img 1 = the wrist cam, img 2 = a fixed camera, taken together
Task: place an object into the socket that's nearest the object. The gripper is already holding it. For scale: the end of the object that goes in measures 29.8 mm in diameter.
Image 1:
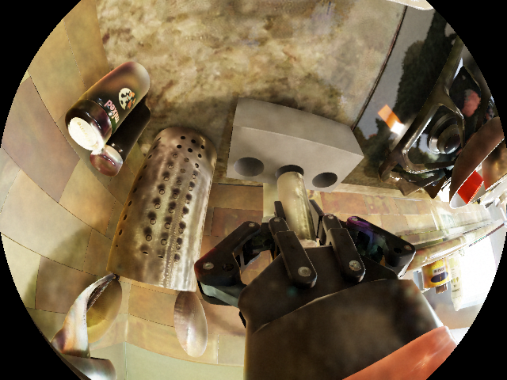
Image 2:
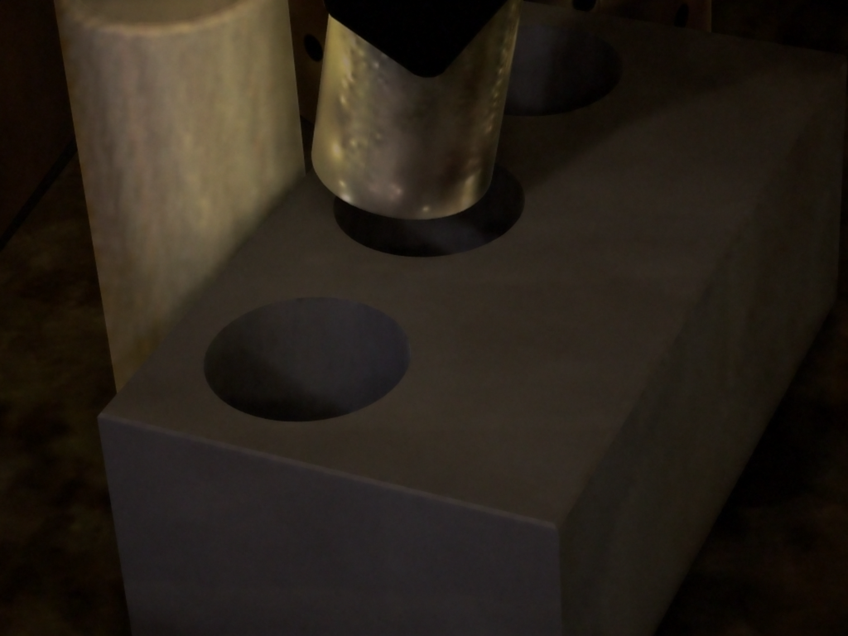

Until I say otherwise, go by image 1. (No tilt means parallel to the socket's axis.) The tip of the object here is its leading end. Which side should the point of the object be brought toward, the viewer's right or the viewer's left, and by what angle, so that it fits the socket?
The viewer's right, 2.5°

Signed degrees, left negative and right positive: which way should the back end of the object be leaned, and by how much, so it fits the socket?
-2.5°

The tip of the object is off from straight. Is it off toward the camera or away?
away

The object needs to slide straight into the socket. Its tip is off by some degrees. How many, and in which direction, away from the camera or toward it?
10.4 degrees, away from the camera.

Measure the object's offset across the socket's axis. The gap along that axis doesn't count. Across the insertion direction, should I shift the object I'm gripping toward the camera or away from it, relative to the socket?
I should shift it toward the camera.

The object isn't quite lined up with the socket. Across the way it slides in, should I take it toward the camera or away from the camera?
toward
